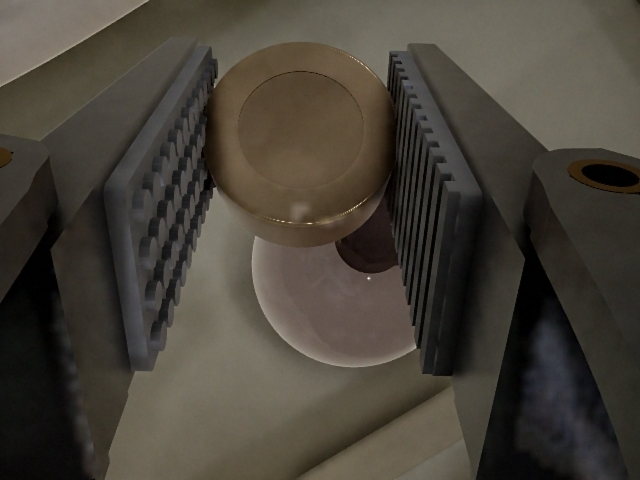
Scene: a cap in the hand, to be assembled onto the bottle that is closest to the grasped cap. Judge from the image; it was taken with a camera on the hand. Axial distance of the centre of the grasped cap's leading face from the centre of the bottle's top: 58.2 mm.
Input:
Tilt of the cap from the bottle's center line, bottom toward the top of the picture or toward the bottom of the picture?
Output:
down

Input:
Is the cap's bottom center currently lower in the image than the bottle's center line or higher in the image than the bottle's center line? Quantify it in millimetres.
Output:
2.2 mm lower

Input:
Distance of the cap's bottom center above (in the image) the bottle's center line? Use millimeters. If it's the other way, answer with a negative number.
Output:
-2.2
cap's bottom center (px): [301, 164]
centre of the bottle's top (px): [381, 219]
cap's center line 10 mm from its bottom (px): [301, 140]
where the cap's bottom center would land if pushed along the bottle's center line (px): [302, 227]
